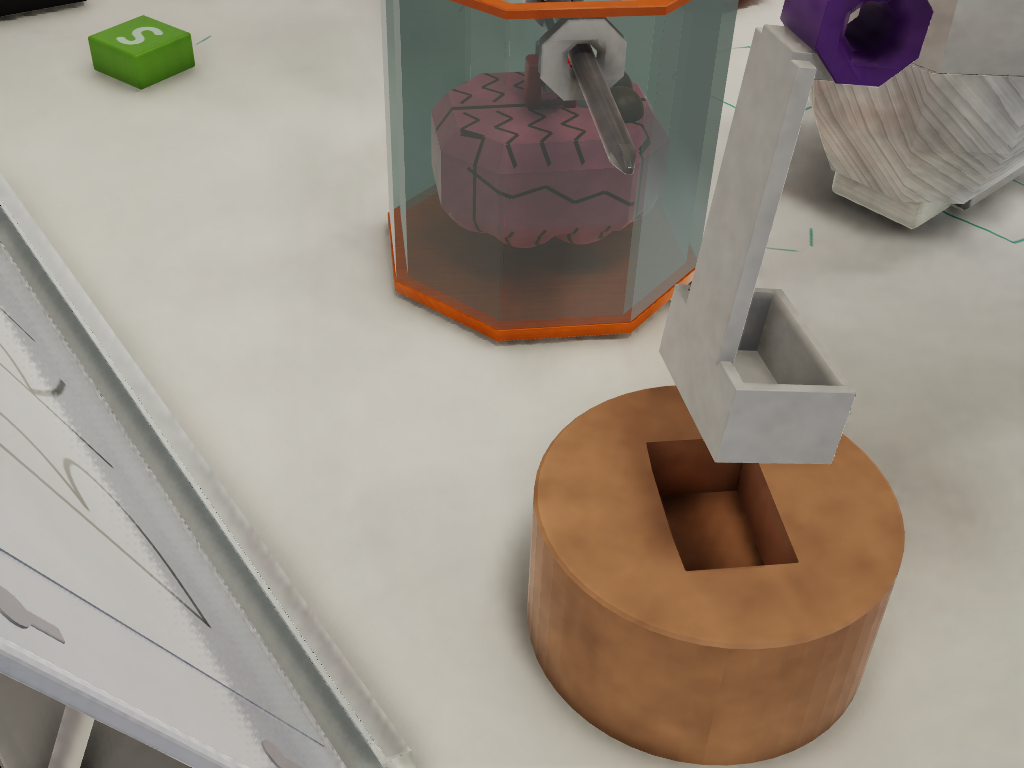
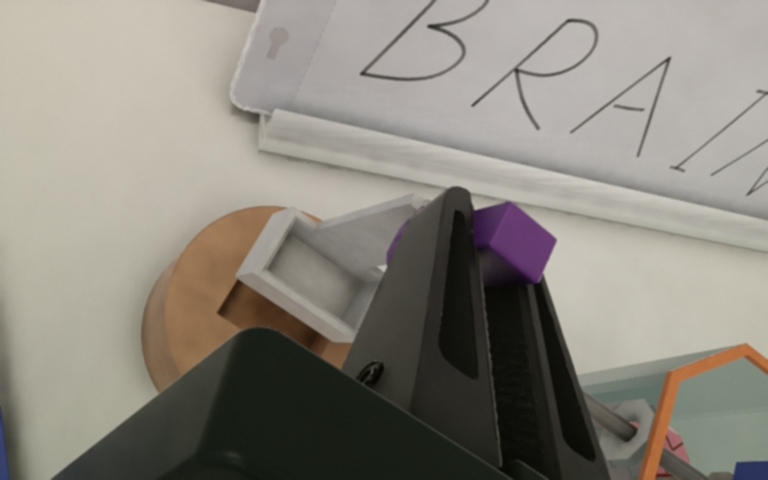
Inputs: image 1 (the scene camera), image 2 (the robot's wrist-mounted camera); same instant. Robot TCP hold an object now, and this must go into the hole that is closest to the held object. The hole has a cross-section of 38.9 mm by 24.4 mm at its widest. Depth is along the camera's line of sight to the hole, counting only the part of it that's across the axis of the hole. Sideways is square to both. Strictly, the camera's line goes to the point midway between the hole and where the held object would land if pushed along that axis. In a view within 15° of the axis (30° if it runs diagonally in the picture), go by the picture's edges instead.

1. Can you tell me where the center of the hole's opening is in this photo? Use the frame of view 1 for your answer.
[717, 499]

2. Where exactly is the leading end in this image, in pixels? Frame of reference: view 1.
[740, 405]

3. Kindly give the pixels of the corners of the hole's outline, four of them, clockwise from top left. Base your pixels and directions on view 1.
[643, 442], [747, 436], [799, 562], [682, 571]

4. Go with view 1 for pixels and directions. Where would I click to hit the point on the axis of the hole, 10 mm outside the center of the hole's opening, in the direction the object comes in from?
[723, 465]

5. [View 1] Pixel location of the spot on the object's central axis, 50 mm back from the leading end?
[810, 165]

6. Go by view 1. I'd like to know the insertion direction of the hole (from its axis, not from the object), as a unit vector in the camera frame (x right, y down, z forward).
[-0.03, 0.77, 0.64]

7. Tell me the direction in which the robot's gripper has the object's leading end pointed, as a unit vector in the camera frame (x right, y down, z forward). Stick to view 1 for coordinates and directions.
[-0.14, 0.84, 0.53]

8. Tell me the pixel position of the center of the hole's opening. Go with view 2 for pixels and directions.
[281, 314]

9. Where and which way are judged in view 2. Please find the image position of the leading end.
[303, 278]

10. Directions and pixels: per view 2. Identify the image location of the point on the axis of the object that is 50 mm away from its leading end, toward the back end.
[382, 265]

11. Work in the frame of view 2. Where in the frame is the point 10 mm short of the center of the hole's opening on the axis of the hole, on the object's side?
[292, 308]

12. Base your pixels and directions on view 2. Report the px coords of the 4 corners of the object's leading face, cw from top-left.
[272, 213], [367, 280], [334, 342], [234, 276]

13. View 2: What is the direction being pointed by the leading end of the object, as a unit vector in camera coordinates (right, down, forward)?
[-0.49, 0.11, 0.87]

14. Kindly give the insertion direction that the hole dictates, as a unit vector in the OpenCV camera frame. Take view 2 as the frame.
[-0.46, 0.27, 0.84]

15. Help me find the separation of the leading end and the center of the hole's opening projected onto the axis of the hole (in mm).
32.4 mm

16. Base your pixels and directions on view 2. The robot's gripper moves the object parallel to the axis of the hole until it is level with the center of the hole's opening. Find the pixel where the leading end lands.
[268, 300]

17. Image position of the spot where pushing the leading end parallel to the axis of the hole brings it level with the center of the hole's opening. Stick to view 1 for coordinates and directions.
[717, 521]

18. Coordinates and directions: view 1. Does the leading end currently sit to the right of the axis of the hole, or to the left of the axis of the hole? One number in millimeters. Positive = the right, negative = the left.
+0.9

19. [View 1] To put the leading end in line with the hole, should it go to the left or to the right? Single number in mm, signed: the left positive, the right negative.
+0.9

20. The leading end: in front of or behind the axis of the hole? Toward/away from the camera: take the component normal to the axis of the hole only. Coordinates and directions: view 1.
In front

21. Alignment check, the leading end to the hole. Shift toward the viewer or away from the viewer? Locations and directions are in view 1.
Away

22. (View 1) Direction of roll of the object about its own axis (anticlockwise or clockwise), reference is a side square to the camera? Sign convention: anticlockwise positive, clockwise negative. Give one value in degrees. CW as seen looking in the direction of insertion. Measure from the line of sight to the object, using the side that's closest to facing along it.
+27

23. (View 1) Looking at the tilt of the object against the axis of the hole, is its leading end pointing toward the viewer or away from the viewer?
Toward

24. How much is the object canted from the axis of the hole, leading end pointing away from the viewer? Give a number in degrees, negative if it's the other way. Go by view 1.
-9

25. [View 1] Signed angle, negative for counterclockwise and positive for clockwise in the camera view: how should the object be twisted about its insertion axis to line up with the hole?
2°

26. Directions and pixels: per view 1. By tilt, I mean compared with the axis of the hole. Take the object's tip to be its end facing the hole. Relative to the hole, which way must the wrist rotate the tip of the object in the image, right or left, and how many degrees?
Right, 4 degrees

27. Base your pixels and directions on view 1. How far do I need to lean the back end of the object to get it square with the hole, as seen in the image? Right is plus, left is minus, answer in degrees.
-4°
